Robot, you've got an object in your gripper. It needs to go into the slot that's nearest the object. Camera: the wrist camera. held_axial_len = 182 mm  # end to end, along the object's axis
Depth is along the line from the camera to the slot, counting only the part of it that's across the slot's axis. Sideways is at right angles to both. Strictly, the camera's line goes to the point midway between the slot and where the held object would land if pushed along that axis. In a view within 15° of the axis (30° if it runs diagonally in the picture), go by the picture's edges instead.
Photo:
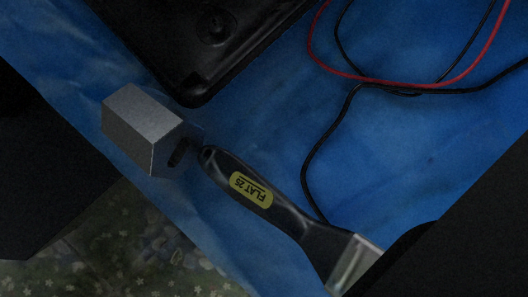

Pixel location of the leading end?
(200, 151)
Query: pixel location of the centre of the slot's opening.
(179, 152)
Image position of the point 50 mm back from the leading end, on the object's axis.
(247, 186)
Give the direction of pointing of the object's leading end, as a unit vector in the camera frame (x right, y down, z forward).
[-0.64, -0.38, 0.67]
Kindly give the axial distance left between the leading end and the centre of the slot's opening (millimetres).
1.2 mm
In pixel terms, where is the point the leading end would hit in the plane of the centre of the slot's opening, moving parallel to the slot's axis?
(199, 150)
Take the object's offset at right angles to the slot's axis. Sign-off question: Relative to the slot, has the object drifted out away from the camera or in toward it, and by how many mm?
Out away from the camera, 14.4 mm
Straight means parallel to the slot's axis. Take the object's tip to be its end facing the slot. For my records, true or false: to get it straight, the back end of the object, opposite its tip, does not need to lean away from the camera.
False
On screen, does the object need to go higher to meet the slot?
No
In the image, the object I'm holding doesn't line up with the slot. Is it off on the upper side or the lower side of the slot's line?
upper
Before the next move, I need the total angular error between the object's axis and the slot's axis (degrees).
15°
